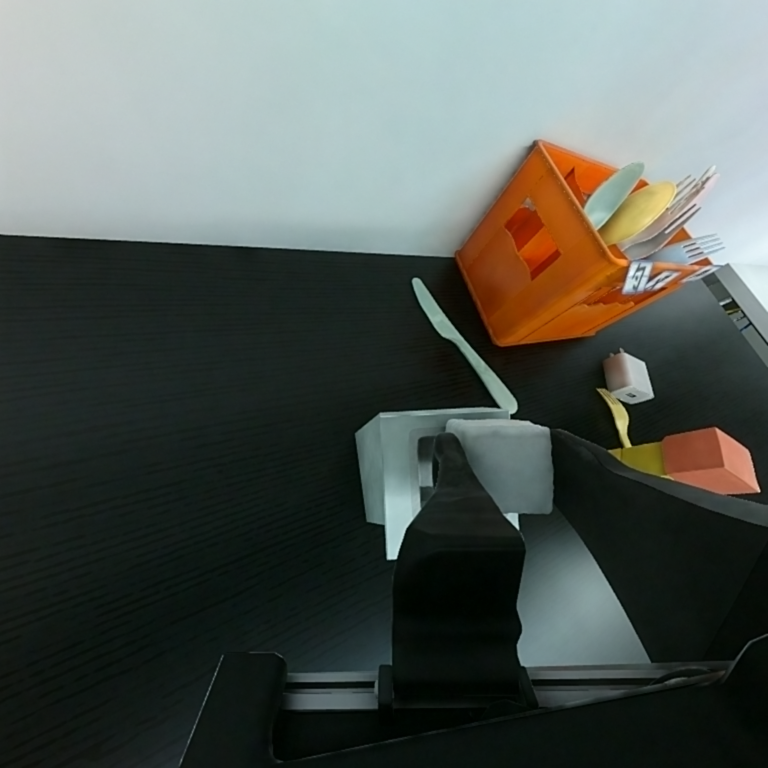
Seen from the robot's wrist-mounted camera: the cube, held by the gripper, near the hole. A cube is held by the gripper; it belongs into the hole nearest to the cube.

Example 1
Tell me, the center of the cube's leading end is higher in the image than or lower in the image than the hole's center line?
Higher
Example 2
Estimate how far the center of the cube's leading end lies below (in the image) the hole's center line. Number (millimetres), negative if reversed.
-8.9
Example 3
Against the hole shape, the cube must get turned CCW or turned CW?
CCW
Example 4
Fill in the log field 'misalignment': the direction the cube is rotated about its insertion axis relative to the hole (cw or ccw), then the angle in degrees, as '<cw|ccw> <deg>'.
cw 3.5
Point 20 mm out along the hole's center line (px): [472, 486]
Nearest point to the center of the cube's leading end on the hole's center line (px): [459, 474]
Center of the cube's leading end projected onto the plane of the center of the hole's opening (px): [479, 453]
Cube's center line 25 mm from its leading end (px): [504, 467]
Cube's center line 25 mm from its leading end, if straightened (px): [505, 468]
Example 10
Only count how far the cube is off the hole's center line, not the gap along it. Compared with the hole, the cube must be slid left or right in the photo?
Left
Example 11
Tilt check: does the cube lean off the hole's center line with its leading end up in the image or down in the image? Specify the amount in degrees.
Down, 0.4°
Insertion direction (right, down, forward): [-0.01, 0.06, 1.00]
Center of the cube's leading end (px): [481, 454]
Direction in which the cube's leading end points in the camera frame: [0.01, 0.07, 1.00]
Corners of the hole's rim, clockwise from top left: [416, 436], [494, 432], [500, 511], [420, 515]
